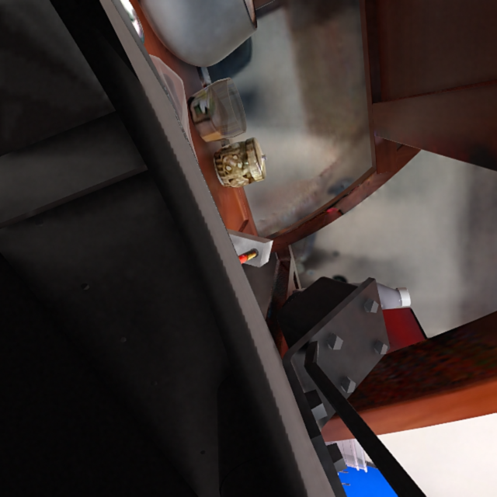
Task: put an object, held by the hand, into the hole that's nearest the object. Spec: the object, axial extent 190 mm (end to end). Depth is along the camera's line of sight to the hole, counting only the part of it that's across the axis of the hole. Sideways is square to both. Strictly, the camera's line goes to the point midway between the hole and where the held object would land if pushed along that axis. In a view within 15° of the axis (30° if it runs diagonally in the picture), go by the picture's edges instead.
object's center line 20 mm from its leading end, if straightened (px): (246, 255)
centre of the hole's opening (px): (254, 252)
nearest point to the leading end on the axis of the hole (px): (249, 255)

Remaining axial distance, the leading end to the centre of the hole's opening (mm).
Unclear from this far: probably 0 to 20 mm. A closer look would help.
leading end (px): (253, 252)

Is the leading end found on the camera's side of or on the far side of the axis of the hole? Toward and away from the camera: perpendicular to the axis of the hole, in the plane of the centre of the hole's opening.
camera's side

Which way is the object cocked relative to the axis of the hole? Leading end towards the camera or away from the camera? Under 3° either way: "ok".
towards

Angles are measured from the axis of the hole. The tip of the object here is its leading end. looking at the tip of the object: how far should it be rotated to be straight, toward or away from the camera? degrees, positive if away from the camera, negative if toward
+9°
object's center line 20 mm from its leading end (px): (243, 257)
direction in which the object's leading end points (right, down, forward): [0.42, -0.19, 0.89]
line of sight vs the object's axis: 27°
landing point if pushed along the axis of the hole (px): (257, 250)
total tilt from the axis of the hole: 9°
